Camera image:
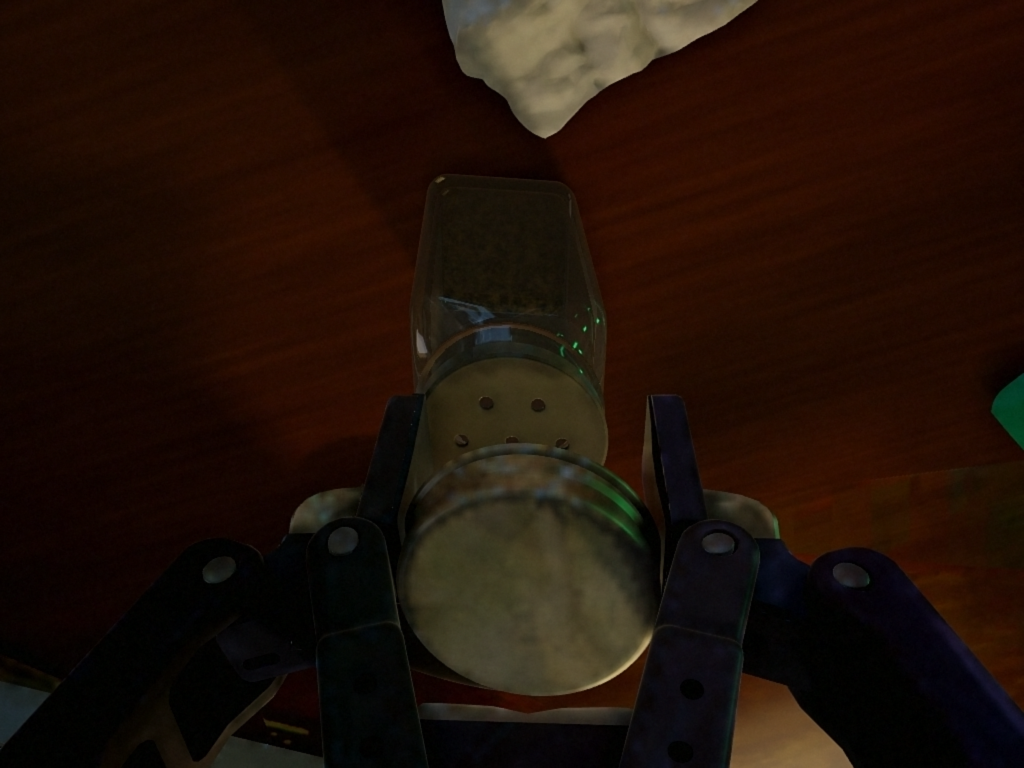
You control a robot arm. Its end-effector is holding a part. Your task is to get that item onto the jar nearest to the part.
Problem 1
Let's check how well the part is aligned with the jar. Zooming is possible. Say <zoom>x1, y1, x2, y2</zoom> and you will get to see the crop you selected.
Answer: <zoom>290, 290, 730, 730</zoom>
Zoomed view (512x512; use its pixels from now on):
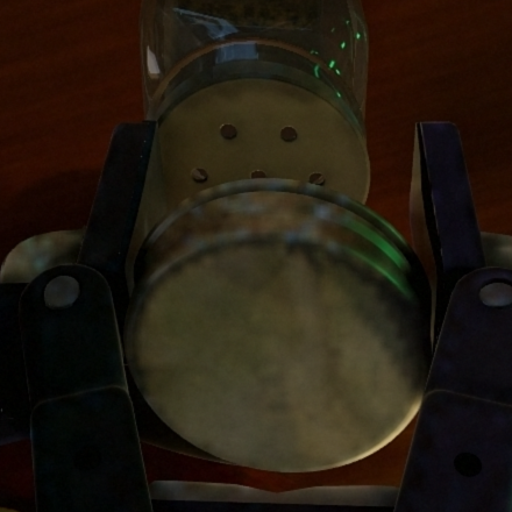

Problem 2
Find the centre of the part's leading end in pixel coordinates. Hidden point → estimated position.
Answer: (282, 306)

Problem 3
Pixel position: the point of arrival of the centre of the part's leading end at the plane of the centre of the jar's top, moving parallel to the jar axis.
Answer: (268, 180)

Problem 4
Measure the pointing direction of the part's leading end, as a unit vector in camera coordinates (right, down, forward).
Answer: [0.04, -0.49, 0.87]

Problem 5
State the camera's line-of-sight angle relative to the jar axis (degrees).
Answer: 34°

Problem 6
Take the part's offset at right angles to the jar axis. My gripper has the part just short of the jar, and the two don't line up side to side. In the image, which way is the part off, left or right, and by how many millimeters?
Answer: Right, 2 mm

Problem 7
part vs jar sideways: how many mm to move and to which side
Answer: 2 mm, left

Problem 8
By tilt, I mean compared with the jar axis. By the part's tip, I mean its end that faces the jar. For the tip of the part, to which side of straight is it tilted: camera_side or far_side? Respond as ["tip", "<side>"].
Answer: ["tip", "far_side"]

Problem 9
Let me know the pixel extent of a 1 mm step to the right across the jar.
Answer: 5.5

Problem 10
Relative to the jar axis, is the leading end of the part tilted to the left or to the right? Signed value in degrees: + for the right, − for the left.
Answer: +5

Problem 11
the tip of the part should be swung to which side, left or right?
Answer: left

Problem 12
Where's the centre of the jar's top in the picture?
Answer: (257, 179)

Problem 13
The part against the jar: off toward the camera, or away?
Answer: away

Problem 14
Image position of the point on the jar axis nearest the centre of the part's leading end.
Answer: (269, 304)
